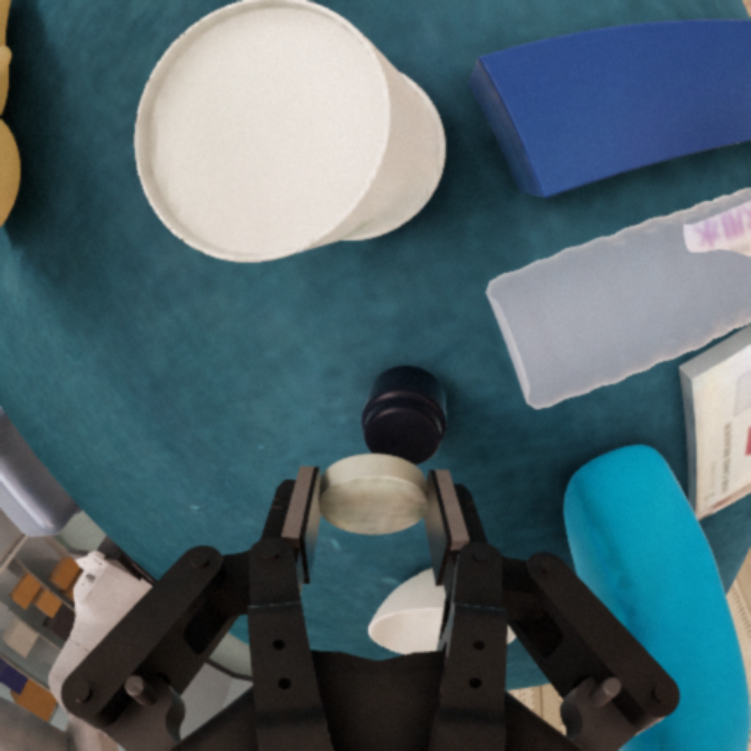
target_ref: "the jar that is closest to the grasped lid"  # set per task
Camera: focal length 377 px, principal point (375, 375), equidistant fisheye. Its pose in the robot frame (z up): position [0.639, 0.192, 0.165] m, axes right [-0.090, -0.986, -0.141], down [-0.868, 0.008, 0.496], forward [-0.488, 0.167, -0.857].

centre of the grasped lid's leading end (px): (373, 486)
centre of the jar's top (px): (401, 440)
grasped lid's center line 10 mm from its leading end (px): (373, 509)
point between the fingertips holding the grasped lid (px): (373, 497)
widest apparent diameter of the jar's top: 76 px
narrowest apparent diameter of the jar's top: 58 px
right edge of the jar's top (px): (439, 446)
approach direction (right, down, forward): [0.14, -0.50, 0.86]
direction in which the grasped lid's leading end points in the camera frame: [-0.01, -0.61, 0.79]
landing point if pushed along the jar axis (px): (383, 433)
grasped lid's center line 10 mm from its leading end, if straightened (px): (369, 506)
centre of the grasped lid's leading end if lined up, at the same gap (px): (393, 494)
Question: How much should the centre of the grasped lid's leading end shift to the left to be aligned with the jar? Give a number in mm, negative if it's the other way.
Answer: -8
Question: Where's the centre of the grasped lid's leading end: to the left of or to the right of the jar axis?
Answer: left
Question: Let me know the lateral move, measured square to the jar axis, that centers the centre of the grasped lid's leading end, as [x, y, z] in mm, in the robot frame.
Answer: [-3.8, -7.6, 0.0]
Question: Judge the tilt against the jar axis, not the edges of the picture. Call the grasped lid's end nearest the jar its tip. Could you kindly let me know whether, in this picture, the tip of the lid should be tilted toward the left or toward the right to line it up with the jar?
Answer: The tip should be tilted toward the right.
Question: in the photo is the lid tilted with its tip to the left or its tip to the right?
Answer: left
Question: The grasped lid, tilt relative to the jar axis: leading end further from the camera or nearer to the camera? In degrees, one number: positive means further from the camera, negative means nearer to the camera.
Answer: -7
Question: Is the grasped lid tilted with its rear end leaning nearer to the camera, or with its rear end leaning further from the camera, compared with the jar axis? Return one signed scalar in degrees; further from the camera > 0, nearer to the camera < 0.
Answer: +7
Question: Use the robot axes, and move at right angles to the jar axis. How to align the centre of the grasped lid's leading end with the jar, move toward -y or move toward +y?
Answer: -y
